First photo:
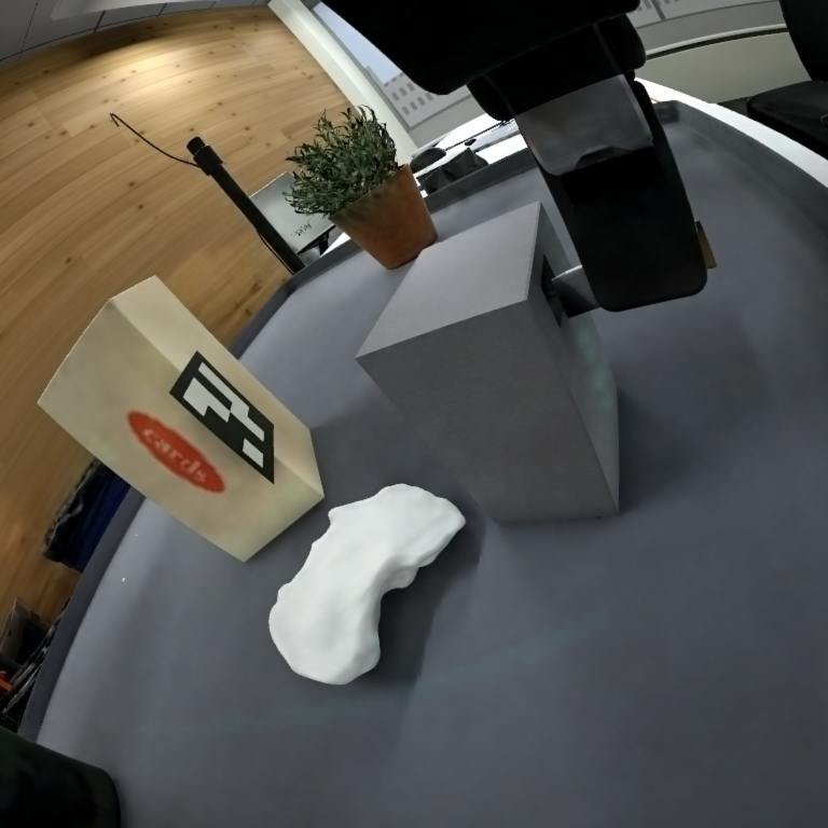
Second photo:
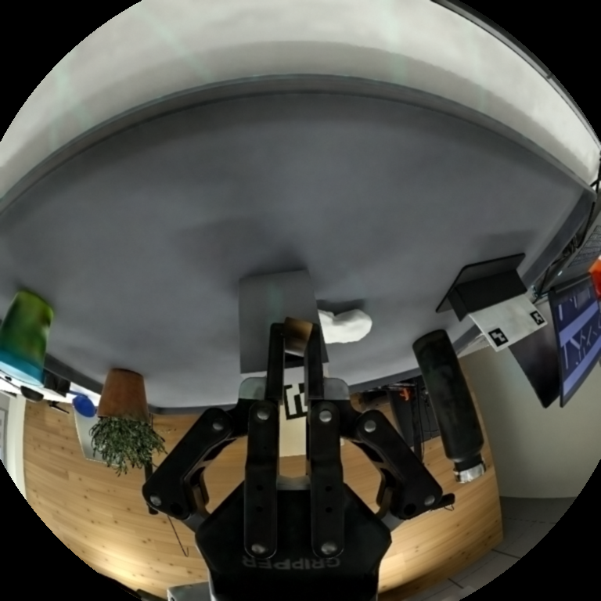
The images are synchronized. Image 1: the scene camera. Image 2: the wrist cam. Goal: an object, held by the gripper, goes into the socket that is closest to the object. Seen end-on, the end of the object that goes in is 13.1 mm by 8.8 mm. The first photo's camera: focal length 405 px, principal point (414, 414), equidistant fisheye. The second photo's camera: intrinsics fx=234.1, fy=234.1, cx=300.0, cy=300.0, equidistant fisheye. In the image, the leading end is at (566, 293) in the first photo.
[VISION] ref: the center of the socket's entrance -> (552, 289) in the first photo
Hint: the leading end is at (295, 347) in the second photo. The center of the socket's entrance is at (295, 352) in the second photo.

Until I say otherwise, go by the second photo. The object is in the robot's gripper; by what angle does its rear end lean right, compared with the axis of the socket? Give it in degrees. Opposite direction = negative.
3

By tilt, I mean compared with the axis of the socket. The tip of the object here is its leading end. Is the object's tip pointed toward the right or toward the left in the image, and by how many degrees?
Toward the left, 3°

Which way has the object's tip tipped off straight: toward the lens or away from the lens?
Away from the lens, by 7°.

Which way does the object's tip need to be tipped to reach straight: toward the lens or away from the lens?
Toward the lens, by 7°.

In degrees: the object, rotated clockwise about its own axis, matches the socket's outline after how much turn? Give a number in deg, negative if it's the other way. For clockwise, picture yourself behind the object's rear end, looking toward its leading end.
-23

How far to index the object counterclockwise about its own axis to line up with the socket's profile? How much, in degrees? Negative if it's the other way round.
23

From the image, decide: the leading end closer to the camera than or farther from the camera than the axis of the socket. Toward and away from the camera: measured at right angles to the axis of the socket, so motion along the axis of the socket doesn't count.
farther

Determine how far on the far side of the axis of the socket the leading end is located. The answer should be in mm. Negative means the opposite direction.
2

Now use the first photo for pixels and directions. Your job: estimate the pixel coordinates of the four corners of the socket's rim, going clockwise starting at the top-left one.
(543, 252), (562, 292), (560, 330), (540, 286)

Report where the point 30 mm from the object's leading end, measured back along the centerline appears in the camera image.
(697, 245)

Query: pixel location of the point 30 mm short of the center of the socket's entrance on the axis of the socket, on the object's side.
(686, 252)

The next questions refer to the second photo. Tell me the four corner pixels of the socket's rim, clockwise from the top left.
(281, 345), (306, 341), (309, 358), (283, 362)

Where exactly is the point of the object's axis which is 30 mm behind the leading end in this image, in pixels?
(297, 329)

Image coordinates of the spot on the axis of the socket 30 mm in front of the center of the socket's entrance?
(293, 329)

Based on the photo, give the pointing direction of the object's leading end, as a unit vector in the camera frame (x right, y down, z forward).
[-0.06, 0.46, 0.89]

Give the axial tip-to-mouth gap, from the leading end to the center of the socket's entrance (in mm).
3 mm

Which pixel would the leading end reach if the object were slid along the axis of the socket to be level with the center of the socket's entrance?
(295, 349)

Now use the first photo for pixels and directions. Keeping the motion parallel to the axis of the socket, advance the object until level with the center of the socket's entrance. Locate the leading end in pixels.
(555, 297)
